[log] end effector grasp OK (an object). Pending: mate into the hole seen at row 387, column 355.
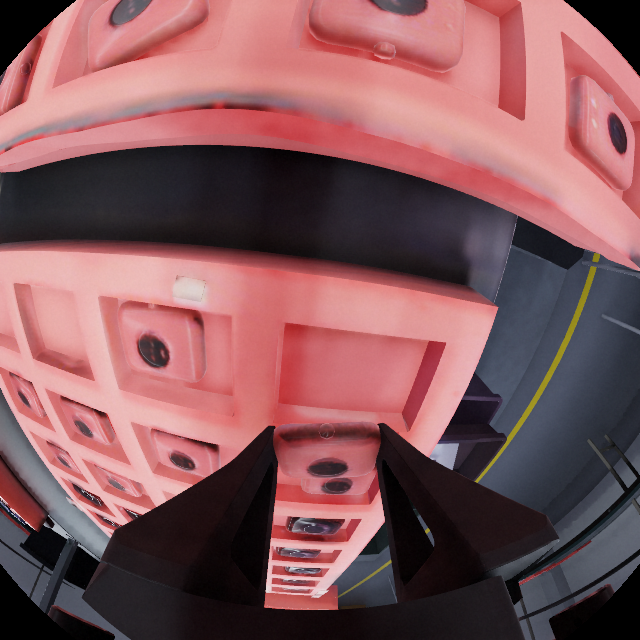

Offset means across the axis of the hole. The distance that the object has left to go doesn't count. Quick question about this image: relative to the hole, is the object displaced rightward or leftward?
It's displaced leftward.

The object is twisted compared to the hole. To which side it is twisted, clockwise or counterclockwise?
Counterclockwise

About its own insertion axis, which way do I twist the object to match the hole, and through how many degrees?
Clockwise, through 10 degrees.

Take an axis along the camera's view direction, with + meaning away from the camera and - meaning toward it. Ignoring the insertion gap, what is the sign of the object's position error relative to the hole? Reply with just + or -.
+

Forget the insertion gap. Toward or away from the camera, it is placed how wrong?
Too far away from the camera

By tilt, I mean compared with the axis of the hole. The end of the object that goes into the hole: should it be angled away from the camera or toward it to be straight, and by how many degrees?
Away from the camera, 9°
